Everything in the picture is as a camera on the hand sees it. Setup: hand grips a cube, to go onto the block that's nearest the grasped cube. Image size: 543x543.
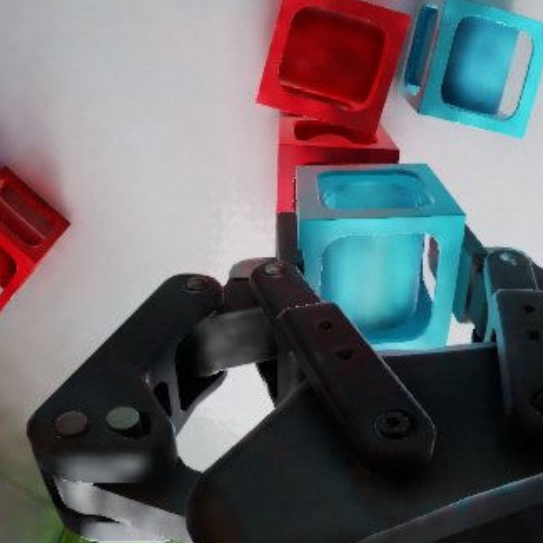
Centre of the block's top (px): (336,204)
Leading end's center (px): (360,225)
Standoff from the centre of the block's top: 16.9 mm
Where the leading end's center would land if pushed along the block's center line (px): (354,206)
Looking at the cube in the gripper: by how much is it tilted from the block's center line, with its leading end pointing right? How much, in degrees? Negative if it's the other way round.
-1
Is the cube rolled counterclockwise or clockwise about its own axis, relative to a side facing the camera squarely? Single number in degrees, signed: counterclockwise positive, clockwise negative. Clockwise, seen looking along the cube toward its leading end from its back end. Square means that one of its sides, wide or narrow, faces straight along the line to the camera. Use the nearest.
-21
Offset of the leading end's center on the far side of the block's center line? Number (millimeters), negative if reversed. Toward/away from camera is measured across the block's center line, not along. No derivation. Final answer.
2.9
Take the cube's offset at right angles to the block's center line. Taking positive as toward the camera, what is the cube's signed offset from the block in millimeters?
-2.9 mm
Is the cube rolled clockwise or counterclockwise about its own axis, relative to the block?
Counterclockwise
